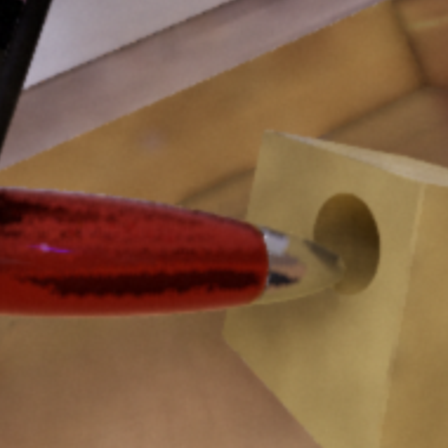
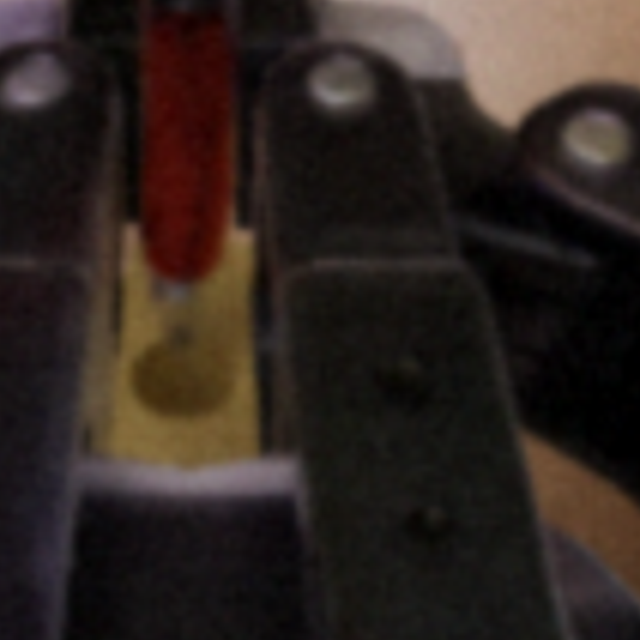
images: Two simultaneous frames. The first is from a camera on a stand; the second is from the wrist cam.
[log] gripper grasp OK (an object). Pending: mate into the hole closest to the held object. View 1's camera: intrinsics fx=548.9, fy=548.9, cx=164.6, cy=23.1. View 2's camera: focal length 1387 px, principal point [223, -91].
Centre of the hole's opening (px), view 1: [344, 242]
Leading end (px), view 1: [336, 267]
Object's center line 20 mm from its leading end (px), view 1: [214, 260]
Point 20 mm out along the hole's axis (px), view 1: [224, 229]
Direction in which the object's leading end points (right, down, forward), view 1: [0.90, 0.22, 0.39]
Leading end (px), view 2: [182, 349]
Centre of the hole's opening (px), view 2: [183, 376]
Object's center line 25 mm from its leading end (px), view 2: [184, 189]
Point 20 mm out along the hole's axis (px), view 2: [187, 252]
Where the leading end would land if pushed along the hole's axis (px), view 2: [182, 356]
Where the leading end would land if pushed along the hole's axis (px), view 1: [343, 267]
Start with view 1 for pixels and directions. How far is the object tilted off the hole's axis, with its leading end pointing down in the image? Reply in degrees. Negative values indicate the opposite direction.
-1.3
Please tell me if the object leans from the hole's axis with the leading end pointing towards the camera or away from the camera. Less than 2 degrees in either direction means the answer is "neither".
neither
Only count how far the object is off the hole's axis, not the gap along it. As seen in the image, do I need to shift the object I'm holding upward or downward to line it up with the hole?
upward
